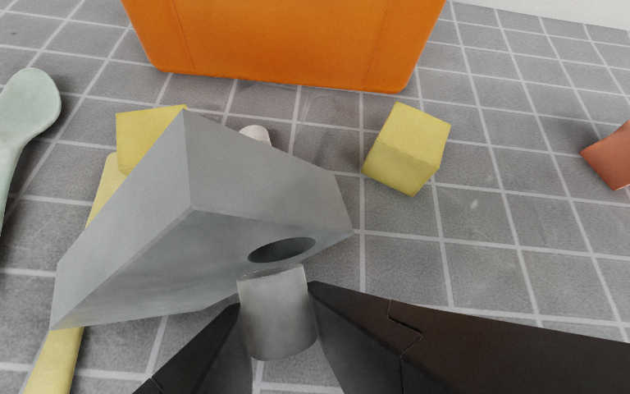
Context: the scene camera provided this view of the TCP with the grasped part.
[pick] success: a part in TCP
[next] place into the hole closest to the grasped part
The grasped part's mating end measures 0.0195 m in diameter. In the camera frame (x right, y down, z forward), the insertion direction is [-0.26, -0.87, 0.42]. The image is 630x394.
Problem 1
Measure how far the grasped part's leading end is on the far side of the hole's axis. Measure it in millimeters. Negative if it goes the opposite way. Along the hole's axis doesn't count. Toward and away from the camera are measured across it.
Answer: -0.1
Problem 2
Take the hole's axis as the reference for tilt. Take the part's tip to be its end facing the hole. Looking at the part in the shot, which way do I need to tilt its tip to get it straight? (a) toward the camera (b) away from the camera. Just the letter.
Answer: b
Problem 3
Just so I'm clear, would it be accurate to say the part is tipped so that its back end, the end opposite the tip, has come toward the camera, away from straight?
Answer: No
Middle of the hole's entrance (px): (282, 250)
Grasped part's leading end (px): (270, 271)
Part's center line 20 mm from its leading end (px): (283, 341)
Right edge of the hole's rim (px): (315, 242)
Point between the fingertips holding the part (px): (279, 301)
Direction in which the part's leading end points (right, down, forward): [-0.20, -0.97, 0.11]
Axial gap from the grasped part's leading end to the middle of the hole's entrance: 5.1 mm
